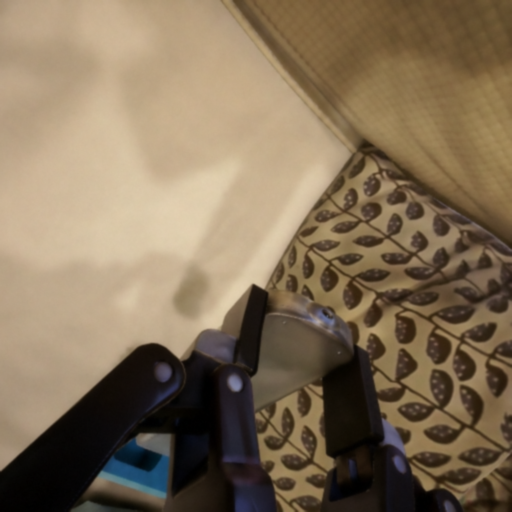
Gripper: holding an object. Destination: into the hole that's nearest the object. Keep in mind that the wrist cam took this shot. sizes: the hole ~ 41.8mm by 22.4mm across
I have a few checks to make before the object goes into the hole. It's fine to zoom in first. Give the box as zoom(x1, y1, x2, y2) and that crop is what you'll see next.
zoom(50, 352, 210, 512)
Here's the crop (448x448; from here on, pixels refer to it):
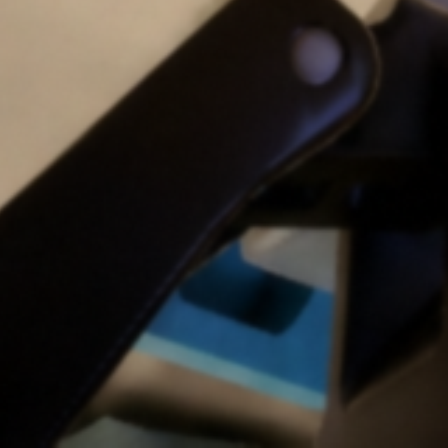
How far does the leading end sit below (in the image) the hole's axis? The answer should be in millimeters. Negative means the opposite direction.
-3.2
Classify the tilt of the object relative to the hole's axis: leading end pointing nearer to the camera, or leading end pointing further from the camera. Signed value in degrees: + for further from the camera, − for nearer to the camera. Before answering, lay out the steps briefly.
Leading end at (290, 254)
10 mm back along its center line: (307, 243)
If it were straight, that would be at (312, 253)
The difference has a component of 5.5 px nearer to the camera
At about 3.91 px/mm, that's 5.5 / 3.91 = 1.4 mm
Its back end leans asin(1.4 / 10) = 8° that way, so its leading end points further from the camera
Answer: +8
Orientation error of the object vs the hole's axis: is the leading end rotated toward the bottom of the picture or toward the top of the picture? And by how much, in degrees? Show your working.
Leading end at (290, 254)
10 mm back along its center line: (307, 243)
If it were straight, that would be at (312, 253)
The difference has a component of 10.6 px toward the top of the picture
At about 4.98 px/mm, that's 10.6 / 4.98 = 2.1 mm
Its back end leans asin(2.1 / 10) = 12° that way, so its leading end points toward the bottom of the picture
Answer: down, 12°
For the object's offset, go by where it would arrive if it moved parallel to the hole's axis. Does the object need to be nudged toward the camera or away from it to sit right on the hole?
Away from it
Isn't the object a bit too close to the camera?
Yes
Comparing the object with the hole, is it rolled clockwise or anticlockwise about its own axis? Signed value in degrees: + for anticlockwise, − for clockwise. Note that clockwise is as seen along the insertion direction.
-2
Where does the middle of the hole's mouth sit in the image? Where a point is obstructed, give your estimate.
(248, 272)
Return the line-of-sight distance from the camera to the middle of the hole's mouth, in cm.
30.6 cm
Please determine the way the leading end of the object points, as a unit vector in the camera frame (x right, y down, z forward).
[-0.56, 0.60, 0.57]
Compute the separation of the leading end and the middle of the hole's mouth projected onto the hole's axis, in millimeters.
45.0 mm
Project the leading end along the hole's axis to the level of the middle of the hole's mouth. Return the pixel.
(205, 261)
